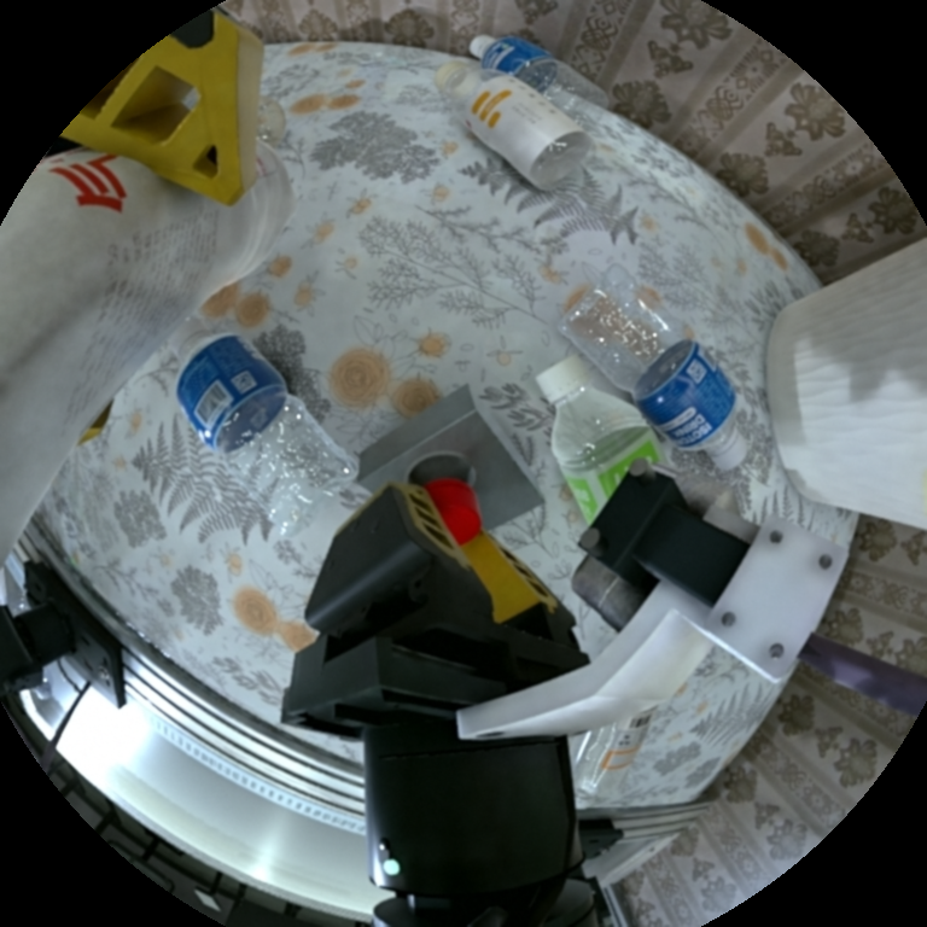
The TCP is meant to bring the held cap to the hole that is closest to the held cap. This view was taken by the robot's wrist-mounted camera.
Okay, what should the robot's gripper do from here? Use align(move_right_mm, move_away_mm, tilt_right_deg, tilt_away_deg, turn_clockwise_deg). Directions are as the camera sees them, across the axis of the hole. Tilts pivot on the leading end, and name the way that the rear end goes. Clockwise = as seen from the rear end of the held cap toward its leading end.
align(0.1, -6.2, 0, 4, 0)
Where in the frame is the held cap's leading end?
(444, 502)
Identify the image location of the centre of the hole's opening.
(441, 480)
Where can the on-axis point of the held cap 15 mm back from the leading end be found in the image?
(448, 526)
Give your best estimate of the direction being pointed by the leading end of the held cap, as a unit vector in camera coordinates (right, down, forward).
[-0.14, -0.62, 0.77]
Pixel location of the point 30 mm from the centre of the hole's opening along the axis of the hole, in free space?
(449, 531)
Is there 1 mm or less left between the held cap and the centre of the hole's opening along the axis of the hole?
No
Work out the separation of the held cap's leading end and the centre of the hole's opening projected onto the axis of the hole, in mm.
8.5 mm
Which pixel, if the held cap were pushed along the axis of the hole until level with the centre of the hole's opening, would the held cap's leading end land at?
(442, 489)
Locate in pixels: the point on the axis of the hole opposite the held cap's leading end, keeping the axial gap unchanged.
(443, 493)
